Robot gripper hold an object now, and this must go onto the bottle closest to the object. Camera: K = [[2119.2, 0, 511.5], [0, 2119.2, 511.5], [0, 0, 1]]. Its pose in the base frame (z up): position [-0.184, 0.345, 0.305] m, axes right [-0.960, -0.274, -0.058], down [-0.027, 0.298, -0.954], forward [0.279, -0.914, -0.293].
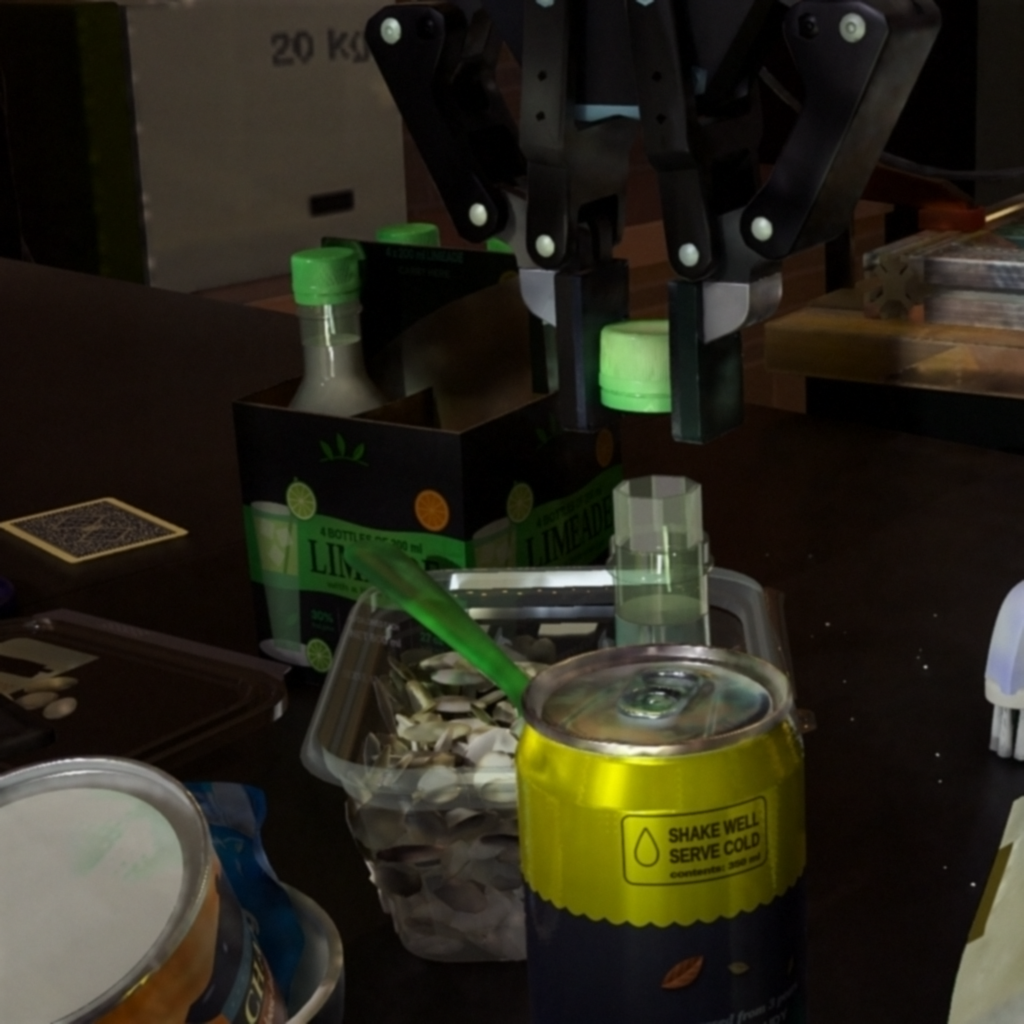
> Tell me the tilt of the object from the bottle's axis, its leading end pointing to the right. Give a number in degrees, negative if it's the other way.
-3
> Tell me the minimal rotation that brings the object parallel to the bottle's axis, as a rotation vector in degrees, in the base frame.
[-4, 2, 0]
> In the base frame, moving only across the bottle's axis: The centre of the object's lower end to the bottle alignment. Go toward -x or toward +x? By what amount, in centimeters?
+x, 0.02 cm
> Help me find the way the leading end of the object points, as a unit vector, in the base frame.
[0.04, 0.06, -1.00]
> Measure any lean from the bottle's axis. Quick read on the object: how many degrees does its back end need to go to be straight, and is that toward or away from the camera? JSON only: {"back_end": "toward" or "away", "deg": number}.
{"back_end": "toward", "deg": 3}
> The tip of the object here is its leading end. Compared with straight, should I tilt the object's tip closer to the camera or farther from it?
Farther from the camera.
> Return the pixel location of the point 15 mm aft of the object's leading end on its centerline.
(655, 338)
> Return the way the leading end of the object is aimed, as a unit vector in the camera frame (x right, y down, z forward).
[0.01, 0.97, 0.25]
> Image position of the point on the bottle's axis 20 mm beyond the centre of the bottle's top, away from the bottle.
(653, 405)
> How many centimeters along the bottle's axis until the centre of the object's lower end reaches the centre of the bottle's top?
2.07 cm
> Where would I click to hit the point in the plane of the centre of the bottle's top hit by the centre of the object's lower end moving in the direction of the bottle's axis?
(657, 486)
